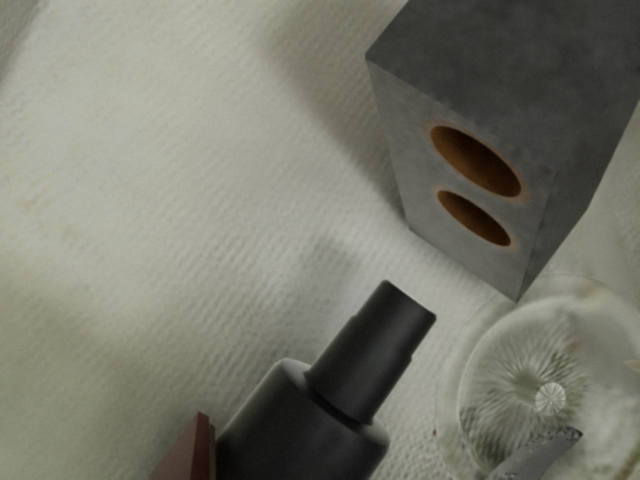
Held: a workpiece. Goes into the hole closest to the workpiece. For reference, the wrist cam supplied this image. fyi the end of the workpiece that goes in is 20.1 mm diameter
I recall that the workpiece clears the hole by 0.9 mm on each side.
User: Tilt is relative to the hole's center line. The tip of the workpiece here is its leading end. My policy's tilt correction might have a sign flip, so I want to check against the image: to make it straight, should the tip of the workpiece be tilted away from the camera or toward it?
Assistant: The tip should be tilted away from the camera.

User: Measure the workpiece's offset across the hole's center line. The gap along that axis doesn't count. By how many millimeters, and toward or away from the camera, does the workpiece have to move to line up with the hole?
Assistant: 8.4 mm toward the camera.

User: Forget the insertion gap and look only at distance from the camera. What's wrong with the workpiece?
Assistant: Too far from the camera.

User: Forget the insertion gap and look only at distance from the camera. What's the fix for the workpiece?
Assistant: Move it toward the camera.
